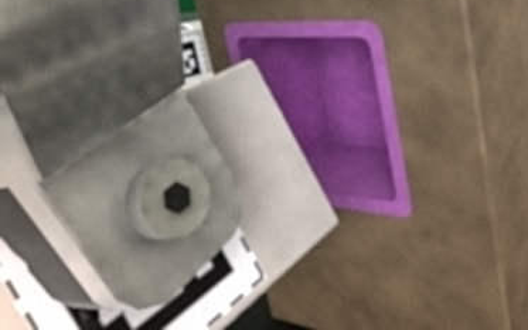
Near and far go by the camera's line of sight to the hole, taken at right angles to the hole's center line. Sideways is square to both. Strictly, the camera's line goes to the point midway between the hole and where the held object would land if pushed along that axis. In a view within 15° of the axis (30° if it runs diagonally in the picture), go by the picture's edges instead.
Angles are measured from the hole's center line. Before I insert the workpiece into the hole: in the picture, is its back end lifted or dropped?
Dropped
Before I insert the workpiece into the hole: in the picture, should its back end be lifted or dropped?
Lifted
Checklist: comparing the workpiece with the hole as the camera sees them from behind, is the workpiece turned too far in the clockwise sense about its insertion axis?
No
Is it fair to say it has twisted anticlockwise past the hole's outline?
Yes
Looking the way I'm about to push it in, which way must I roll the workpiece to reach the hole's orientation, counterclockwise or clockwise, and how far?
Clockwise, 20°.
